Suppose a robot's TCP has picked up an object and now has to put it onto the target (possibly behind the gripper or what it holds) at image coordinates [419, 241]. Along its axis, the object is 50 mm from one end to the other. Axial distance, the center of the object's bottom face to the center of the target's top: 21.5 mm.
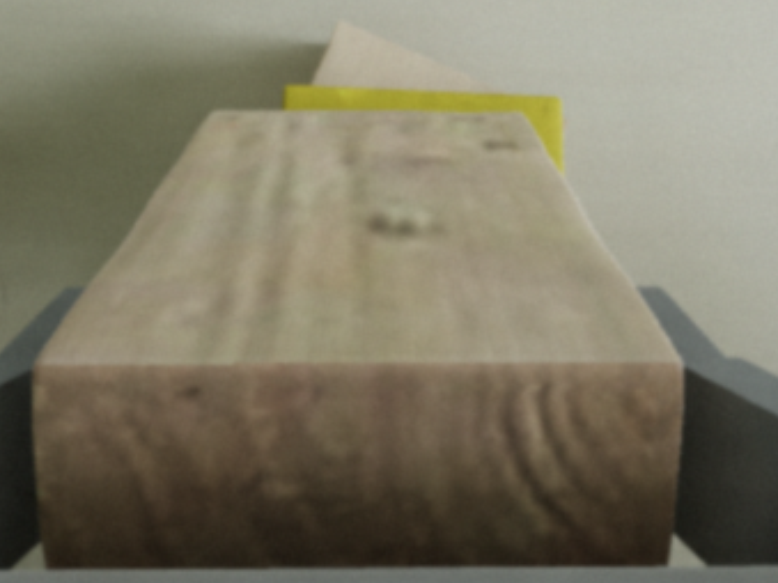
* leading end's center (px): (366, 253)
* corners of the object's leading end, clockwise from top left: (211, 107), (522, 109), (510, 389), (218, 390)
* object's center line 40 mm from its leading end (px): (361, 510)
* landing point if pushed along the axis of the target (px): (366, 227)
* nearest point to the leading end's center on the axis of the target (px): (431, 271)

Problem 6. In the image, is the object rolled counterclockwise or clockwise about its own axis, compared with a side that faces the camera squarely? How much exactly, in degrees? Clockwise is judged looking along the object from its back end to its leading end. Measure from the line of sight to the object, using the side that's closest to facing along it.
counterclockwise, 1 degree

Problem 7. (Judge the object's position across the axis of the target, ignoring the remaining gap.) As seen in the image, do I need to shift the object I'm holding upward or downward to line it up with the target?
downward

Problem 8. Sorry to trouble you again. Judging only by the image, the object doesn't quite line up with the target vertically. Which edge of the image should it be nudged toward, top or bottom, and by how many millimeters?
Bottom, 3 mm

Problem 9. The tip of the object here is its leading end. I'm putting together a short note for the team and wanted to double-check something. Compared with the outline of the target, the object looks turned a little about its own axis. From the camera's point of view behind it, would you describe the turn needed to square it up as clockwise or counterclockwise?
Clockwise

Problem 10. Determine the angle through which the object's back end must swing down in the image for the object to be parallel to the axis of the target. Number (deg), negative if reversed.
-21

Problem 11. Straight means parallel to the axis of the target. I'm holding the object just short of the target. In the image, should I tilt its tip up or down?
Down
